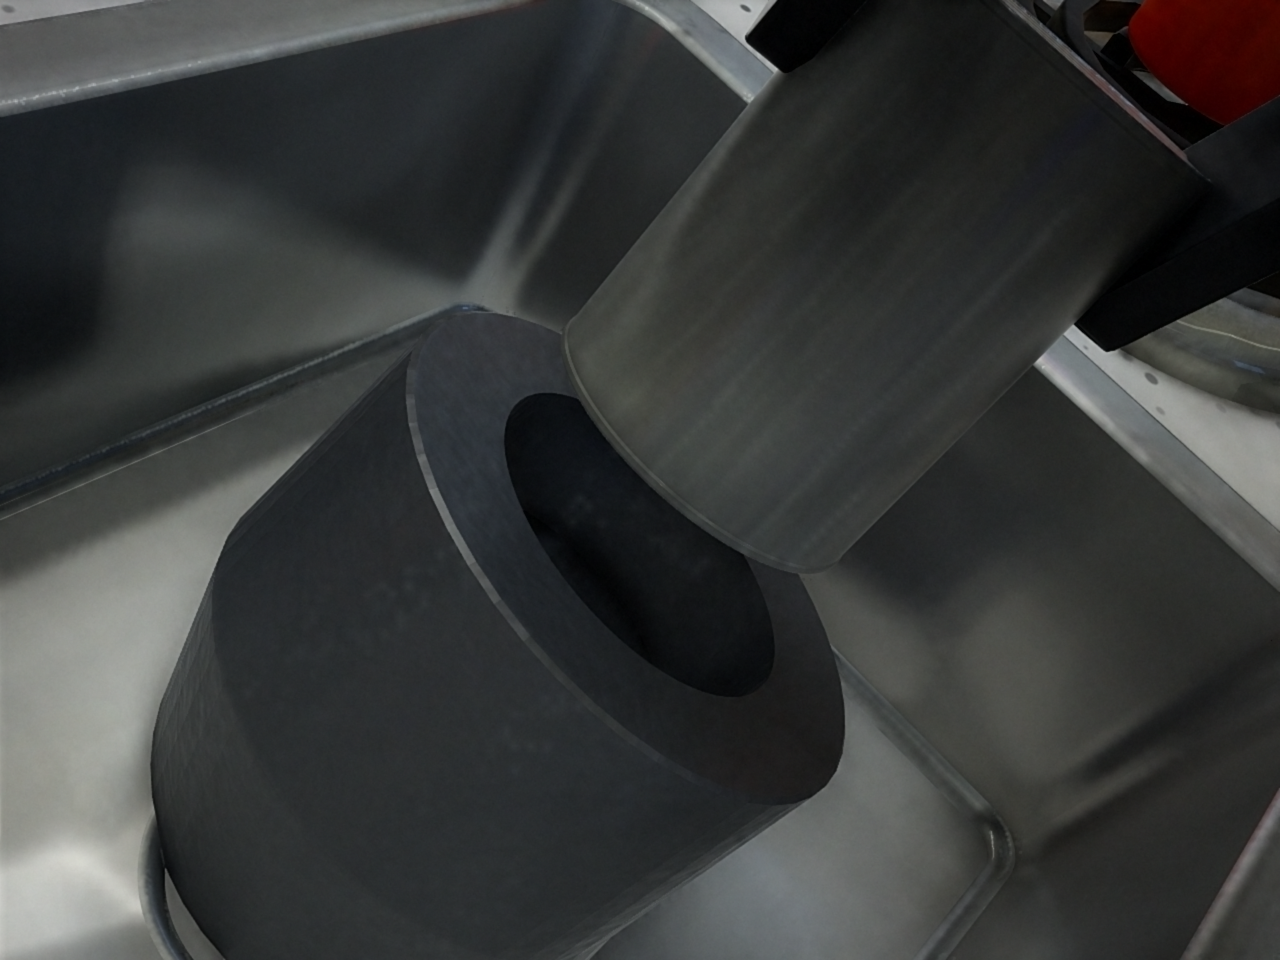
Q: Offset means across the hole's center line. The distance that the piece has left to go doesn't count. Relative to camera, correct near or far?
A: Near
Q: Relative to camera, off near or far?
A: Far
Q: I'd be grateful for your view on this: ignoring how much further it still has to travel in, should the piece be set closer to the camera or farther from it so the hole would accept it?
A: closer
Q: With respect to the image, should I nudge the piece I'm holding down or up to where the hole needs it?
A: down
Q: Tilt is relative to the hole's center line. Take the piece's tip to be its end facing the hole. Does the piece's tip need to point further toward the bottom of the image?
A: No
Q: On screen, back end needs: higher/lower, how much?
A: Lower, 7°
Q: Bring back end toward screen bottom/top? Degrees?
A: Toward screen bottom, 7°
